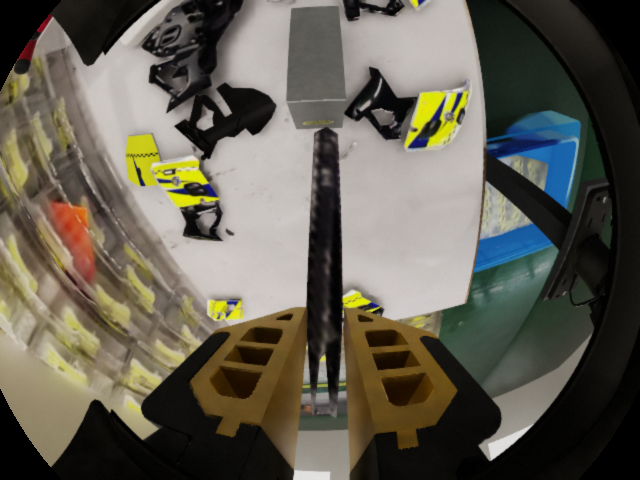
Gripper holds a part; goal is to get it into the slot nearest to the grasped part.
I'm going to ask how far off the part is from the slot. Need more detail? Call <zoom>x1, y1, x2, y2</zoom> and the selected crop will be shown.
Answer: <zoom>250, 100, 380, 230</zoom>
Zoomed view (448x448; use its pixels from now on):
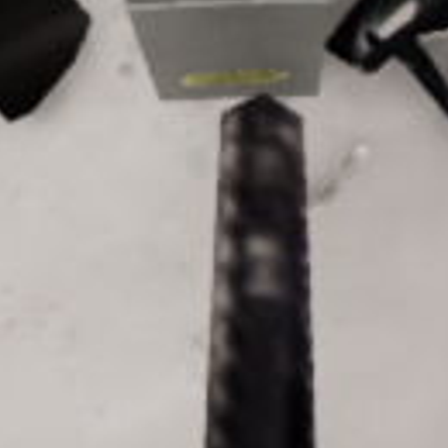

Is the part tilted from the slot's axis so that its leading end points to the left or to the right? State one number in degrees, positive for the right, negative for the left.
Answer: 1

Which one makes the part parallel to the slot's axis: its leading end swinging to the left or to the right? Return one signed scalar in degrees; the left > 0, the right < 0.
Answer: 1

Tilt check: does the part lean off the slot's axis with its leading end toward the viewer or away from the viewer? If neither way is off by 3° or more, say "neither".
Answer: away

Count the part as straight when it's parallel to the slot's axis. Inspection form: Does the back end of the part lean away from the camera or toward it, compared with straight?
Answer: The back end leans 12° toward the camera.

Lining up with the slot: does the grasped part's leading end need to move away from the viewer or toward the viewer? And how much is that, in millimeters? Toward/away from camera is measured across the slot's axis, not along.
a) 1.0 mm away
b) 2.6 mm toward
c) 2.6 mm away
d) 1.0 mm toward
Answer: c

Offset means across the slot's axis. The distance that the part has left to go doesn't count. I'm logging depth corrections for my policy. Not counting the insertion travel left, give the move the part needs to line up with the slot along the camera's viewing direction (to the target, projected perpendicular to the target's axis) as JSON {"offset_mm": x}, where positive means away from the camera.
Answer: {"offset_mm": 2.6}

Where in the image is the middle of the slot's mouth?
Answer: (235, 77)

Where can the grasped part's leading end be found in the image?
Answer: (259, 93)

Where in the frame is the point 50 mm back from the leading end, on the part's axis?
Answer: (260, 443)

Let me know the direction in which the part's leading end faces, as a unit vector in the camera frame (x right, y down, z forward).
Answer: [0.00, -0.99, 0.15]

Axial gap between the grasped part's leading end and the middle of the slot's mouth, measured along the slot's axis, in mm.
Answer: 3.9 mm

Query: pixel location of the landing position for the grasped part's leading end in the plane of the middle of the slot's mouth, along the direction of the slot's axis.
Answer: (258, 69)

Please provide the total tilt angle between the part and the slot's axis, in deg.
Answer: 12°
